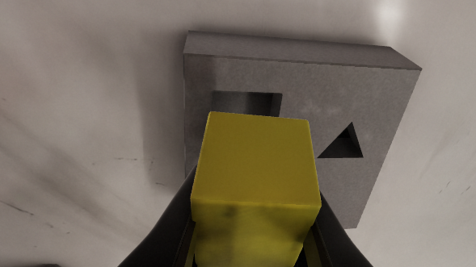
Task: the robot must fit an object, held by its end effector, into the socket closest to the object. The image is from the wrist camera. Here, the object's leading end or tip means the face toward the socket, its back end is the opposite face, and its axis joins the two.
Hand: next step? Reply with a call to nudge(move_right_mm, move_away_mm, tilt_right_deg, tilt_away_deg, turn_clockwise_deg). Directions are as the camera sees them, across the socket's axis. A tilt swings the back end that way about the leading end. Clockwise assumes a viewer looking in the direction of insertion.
nudge(-2.2, 12.9, 9, -9, 1)

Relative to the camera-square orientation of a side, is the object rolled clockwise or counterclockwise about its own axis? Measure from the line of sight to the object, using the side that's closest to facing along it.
Clockwise

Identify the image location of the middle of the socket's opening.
[242, 146]

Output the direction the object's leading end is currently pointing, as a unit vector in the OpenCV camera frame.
[-0.02, -0.65, 0.76]

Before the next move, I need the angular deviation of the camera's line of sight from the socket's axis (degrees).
39°

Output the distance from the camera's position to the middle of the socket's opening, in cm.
14.1 cm

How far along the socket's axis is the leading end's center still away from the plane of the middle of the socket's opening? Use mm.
31.4 mm

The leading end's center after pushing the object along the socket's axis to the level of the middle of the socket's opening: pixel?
[243, 123]
